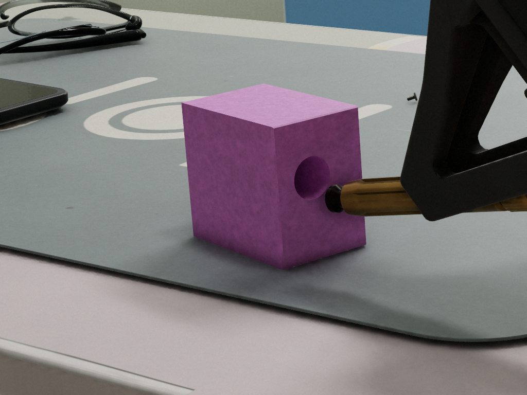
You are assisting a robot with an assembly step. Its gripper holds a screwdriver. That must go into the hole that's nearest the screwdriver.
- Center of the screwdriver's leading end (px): [333, 199]
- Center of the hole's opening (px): [312, 178]
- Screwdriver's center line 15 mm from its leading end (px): [373, 197]
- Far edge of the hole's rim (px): [328, 183]
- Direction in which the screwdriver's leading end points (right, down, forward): [-0.69, 0.04, 0.72]
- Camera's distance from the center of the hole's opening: 48.5 cm
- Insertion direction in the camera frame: [-0.58, -0.19, 0.79]
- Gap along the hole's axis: 8.7 mm
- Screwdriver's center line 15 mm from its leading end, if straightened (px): [367, 209]
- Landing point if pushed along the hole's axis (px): [315, 193]
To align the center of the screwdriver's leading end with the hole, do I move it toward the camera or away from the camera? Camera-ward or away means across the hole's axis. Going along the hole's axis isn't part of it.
Toward
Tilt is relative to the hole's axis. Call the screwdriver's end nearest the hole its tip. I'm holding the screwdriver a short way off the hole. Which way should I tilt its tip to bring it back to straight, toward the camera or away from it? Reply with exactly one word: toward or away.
away
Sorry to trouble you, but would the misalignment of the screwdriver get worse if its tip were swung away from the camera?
No
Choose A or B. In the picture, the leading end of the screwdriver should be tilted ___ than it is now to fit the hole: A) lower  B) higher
B
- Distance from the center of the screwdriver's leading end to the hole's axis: 4.8 mm
